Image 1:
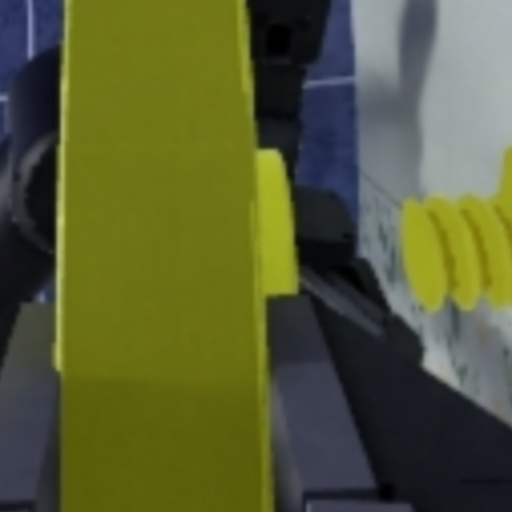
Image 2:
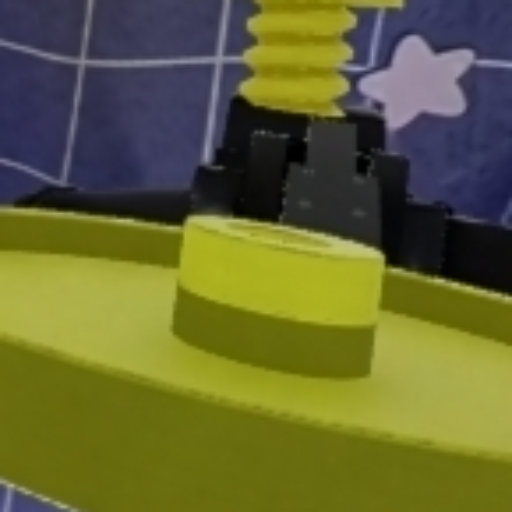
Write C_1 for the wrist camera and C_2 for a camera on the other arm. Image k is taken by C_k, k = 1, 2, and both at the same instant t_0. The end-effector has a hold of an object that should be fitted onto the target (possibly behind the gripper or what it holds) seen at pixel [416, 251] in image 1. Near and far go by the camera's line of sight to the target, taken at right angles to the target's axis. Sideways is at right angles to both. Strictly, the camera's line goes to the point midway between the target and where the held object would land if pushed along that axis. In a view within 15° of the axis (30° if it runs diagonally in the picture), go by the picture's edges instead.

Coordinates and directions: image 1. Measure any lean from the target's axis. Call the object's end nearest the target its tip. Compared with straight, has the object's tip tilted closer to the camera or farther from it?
Closer to the camera.
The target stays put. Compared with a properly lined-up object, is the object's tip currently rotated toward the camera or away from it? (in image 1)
The tip is rotated 3° toward the camera.
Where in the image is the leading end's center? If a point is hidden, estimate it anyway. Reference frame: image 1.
(283, 258)
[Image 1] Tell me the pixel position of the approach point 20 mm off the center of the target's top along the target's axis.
(317, 254)
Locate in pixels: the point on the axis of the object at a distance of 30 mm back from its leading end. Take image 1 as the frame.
(129, 261)
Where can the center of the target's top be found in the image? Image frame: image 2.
(295, 108)
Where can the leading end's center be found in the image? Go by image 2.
(283, 235)
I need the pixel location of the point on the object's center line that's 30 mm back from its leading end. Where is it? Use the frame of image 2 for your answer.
(264, 377)
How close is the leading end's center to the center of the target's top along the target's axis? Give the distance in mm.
27.4 mm
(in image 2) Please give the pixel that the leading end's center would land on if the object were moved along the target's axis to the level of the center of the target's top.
(298, 108)
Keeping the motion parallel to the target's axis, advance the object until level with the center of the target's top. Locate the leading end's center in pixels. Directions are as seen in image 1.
(420, 252)
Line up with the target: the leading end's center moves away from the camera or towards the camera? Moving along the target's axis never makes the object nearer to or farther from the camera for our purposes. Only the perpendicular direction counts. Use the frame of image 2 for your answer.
towards
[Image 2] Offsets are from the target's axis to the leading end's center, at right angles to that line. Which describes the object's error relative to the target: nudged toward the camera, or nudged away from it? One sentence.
It's nudged away from the camera.
